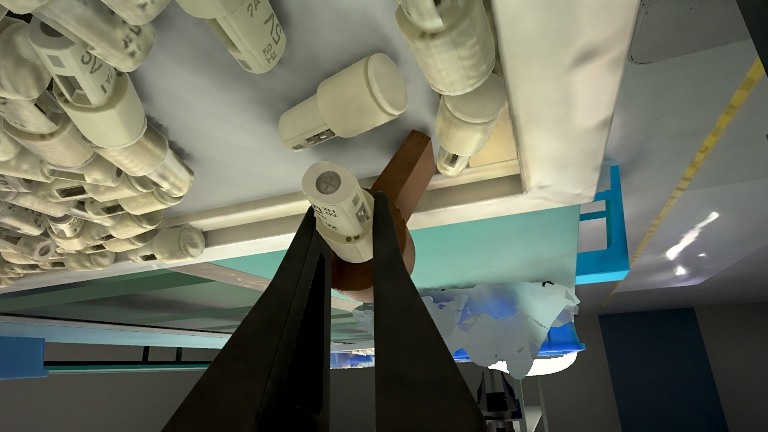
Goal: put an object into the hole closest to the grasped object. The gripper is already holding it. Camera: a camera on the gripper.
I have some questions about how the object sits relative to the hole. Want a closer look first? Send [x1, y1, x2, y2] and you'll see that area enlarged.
[290, 160, 480, 350]
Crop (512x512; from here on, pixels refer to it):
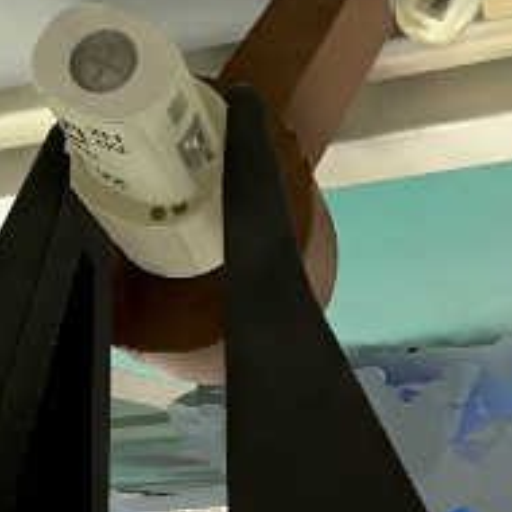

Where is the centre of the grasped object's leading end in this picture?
(183, 208)

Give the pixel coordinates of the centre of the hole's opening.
(169, 207)

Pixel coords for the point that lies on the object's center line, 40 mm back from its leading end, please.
(115, 82)

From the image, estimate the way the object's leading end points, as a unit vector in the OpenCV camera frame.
[0.11, 0.36, 0.93]

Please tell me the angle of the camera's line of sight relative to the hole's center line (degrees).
21.7°

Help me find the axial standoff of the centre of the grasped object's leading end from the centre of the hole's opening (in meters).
0.0107 m

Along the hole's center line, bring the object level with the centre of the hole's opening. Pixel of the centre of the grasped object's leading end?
(201, 230)

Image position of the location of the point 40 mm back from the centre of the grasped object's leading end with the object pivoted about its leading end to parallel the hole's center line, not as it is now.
(88, 95)

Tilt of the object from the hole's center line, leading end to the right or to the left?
left

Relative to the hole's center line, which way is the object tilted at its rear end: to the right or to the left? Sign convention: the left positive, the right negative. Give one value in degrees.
-3.7

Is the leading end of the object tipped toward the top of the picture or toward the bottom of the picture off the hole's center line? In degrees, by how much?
down, 1.8°

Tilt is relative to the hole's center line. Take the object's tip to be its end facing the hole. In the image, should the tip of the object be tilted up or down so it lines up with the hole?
up

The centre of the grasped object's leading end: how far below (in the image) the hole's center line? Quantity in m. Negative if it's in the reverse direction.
0.0035

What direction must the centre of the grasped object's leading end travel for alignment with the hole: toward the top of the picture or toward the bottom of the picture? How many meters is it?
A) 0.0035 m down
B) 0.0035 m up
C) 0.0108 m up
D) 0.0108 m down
B
